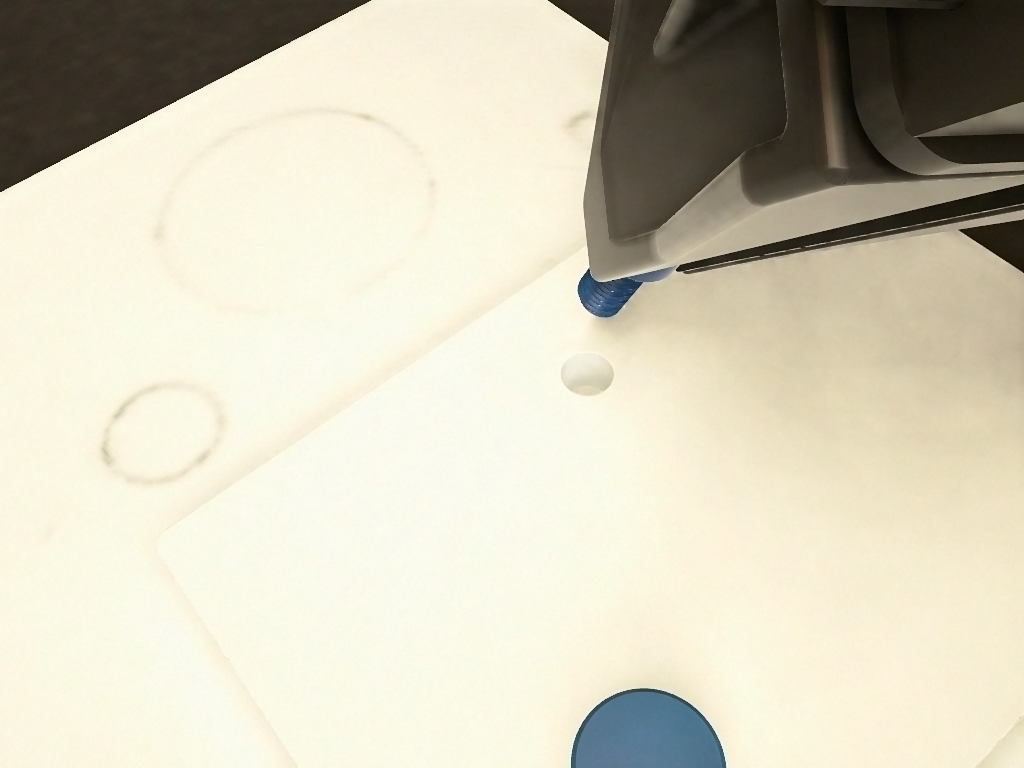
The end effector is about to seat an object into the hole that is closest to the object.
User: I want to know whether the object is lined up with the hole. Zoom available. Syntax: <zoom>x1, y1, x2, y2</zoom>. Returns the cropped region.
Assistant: <zoom>490, 210, 710, 430</zoom>
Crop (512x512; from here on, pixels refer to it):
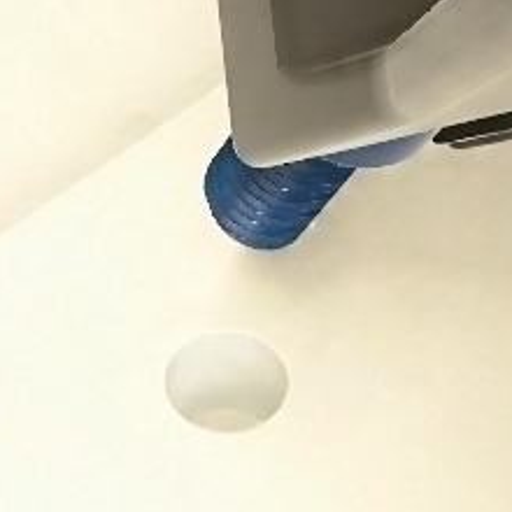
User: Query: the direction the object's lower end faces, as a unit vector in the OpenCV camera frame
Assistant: [-0.26, 0.35, 0.90]
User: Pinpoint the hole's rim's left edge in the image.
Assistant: [165, 377]
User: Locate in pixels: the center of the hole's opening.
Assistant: [226, 379]
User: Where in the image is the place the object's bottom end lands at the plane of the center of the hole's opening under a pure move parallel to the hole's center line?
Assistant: [249, 346]
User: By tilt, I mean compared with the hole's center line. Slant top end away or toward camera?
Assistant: away
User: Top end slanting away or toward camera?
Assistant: toward
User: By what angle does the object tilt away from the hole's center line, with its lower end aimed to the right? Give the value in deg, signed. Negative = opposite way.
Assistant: -19
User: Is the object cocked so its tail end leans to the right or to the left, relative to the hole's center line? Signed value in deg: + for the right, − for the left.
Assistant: 19
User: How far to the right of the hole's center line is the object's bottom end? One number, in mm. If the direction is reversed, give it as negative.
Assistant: 1.7
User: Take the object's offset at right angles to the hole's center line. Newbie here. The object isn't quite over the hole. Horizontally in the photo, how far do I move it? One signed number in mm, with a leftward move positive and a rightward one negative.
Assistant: +1.7 mm
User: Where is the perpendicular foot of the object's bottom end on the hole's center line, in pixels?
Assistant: [229, 233]
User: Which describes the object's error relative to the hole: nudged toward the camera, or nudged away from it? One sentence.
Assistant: It's nudged away from the camera.
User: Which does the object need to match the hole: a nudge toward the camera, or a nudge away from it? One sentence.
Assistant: It needs a nudge toward the camera.
